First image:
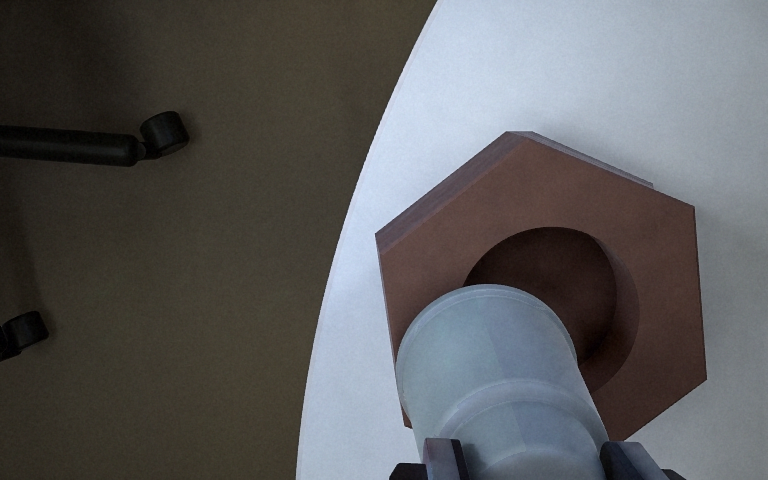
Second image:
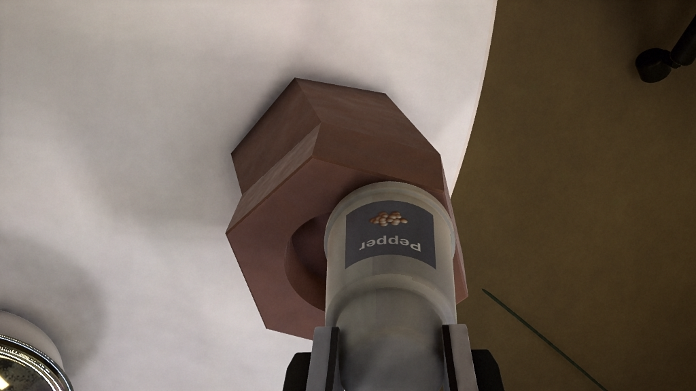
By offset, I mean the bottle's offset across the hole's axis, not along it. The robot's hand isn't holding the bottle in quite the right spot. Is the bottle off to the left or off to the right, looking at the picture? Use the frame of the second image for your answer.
It's off to the right.
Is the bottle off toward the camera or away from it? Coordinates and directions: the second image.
toward
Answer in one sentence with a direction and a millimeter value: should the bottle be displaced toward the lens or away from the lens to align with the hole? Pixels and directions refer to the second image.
It should be displaced 15.3 mm away from the lens.
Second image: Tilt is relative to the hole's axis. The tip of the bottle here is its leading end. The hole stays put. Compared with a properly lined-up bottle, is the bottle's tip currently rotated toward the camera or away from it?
The tip is rotated 4° away from the camera.
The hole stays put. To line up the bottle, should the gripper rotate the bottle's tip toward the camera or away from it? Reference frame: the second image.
Rotate the tip 4° toward the camera.
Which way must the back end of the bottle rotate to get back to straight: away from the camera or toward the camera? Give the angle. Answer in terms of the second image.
Away from the camera, 4°
